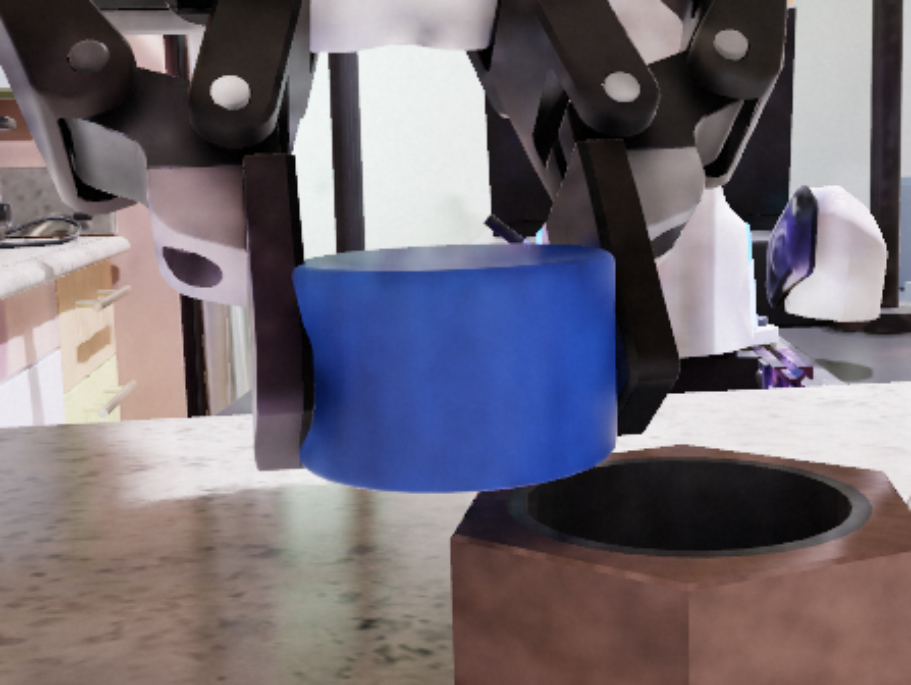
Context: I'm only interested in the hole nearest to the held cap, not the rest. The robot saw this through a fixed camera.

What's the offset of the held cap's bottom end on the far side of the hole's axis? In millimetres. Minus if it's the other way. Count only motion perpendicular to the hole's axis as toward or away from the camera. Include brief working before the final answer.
Lower end at (458, 452), hole at (685, 499)
Gap along the axis ≈ 7.4 mm
Pushed straight in, it lands at (460, 506)
Its miss has a component of 4.0 px to the near side
Scale that way ≈ 2.08 px/mm
Offset = 4.0 / 2.08 = 1.9 mm
So: -1.9
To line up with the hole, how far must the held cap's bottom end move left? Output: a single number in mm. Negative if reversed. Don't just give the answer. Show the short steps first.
Lower end at (458, 452), hole at (685, 499)
Gap along the axis ≈ 7.4 mm
Pushed straight in, it lands at (460, 506)
Its miss has a component of 224.7 px left
Scale that way ≈ 7.49 px/mm
Offset = 224.7 / 7.49 = 30.0 mm
So: -30.0
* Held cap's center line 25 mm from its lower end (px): (451, 264)
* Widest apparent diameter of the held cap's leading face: 319 px
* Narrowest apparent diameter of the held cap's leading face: 78 px
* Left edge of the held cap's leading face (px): (301, 455)
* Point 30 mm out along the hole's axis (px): (682, 276)
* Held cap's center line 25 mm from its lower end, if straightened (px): (453, 264)
